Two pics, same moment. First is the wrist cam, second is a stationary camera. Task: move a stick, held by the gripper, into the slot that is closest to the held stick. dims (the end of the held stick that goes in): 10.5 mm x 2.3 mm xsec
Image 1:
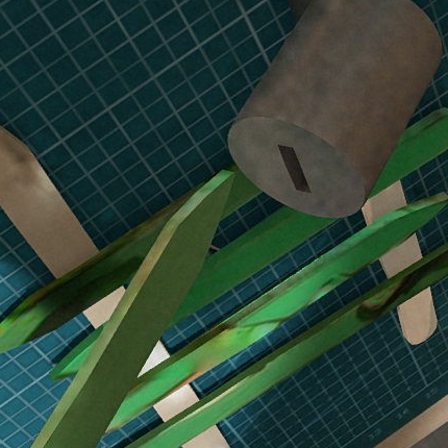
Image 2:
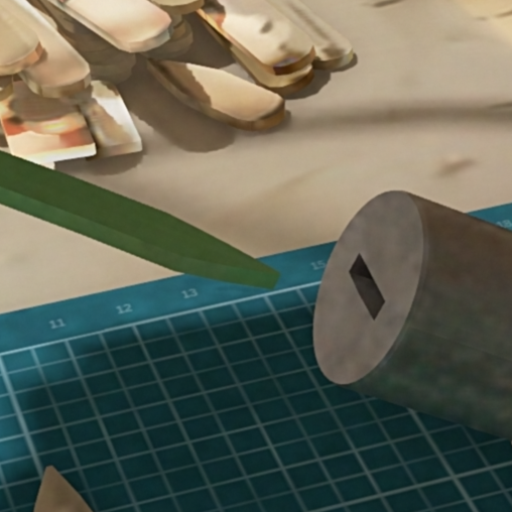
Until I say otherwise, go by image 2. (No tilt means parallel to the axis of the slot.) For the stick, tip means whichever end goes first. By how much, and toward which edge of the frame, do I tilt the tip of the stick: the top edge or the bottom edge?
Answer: 2° toward the top edge

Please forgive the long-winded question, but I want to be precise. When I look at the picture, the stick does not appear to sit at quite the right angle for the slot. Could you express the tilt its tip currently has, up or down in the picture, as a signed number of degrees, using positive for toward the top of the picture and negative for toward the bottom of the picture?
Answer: -2°

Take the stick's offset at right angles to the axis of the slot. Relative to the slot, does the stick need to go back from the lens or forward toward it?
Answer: Forward toward the lens, 8.0 mm.

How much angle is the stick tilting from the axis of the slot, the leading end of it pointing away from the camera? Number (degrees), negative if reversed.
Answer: -1
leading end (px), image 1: (229, 172)
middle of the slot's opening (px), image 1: (294, 169)
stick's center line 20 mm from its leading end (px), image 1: (164, 275)
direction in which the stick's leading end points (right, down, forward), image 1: [0.49, -0.73, 0.49]
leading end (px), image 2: (276, 280)
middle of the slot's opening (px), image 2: (366, 286)
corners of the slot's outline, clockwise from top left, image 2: (359, 252), (385, 301), (373, 322), (347, 272)
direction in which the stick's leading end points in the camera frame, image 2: [0.85, 0.31, 0.42]
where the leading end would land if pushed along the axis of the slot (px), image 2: (329, 298)
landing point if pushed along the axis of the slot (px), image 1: (251, 136)
